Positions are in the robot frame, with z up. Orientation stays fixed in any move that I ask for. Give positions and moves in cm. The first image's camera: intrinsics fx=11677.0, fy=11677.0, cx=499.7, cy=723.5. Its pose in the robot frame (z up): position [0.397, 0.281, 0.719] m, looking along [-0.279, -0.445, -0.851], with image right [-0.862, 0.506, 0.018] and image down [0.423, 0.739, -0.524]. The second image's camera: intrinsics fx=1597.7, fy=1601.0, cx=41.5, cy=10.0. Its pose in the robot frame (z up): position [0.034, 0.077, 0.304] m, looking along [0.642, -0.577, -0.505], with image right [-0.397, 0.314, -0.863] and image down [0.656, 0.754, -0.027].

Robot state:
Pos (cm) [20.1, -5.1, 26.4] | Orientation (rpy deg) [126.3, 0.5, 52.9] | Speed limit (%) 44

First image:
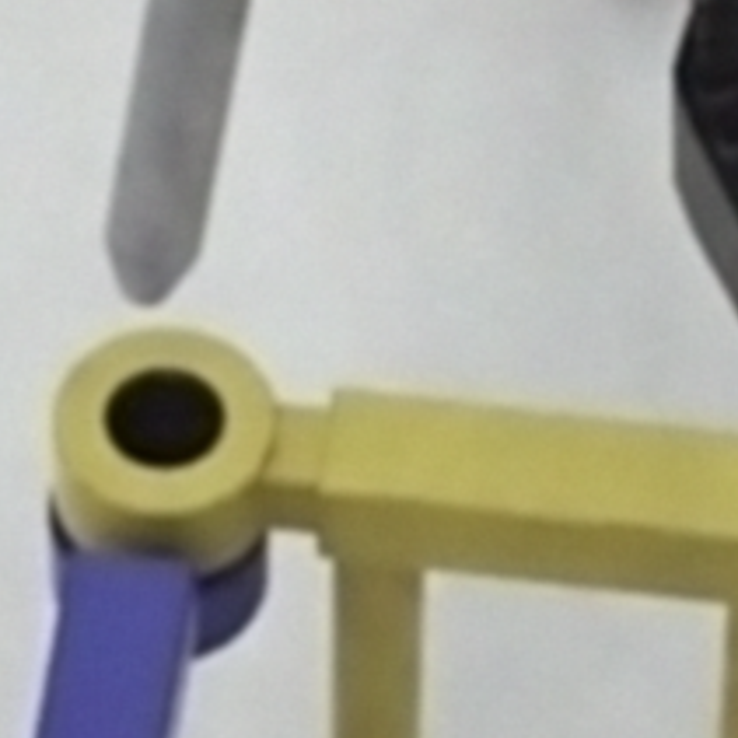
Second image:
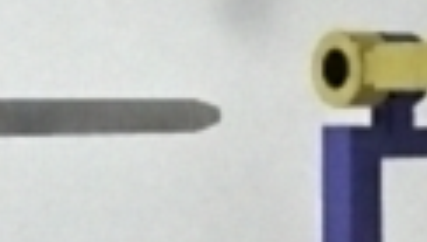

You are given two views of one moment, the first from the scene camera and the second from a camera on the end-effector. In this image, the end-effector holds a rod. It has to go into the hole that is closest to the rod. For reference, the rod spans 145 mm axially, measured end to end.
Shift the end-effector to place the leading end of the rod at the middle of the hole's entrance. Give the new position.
[19.6, -5.8, 23.7]
